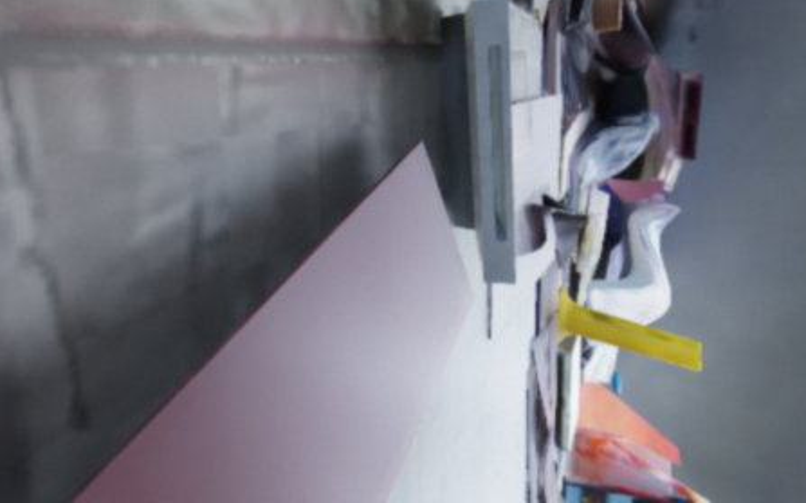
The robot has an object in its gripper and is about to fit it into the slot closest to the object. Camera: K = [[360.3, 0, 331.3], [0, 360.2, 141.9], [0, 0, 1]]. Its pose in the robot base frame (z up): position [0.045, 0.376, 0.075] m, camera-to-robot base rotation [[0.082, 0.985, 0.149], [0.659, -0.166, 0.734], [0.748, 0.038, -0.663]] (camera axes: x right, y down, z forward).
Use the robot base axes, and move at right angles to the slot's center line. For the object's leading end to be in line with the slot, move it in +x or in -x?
-x
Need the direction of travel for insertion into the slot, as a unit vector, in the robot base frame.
[-0.07, 0.91, -0.41]
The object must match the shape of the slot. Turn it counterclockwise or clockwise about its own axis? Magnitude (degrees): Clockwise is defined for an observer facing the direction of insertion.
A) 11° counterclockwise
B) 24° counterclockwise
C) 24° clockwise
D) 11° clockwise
D
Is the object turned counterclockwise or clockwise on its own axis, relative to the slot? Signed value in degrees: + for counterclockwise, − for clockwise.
11
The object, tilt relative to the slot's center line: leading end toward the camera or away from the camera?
toward
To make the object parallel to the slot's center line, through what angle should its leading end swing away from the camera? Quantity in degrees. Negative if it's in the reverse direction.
9
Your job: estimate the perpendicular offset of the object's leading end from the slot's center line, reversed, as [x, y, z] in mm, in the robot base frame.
[-25.7, 5.5, 16.4]
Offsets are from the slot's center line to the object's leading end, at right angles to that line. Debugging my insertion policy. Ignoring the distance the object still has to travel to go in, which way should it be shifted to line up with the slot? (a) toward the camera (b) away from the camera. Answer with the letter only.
a
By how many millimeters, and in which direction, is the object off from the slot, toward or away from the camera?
22 mm away from the camera
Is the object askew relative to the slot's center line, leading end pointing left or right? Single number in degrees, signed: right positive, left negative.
23
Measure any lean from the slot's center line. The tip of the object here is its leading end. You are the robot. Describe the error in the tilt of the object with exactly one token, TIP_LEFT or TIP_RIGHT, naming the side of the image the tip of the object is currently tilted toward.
TIP_RIGHT
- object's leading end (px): [449, 223]
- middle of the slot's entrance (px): [498, 148]
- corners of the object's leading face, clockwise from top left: [419, 140], [423, 139], [475, 297], [471, 296]
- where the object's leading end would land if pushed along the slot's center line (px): [448, 215]
